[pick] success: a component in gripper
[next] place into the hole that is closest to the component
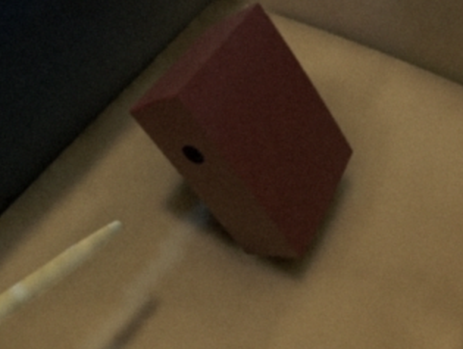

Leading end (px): x=120, y=223
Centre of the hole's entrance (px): x=193, y=154
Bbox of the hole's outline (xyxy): [182, 145, 204, 164]
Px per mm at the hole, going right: 3.2
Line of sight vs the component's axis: 61 degrees
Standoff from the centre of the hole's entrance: 32.4 mm
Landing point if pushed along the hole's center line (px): x=184, y=145
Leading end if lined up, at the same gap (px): x=129, y=233

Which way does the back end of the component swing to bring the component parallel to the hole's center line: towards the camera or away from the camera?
Away

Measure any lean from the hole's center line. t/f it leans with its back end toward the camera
true

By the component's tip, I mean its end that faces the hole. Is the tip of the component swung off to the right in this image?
Yes.

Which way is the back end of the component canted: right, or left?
It's canted left.

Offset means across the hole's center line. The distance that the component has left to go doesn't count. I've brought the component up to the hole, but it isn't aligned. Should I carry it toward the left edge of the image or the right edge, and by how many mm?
The right edge, 3.9 mm

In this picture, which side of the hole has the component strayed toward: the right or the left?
It has strayed toward the left.
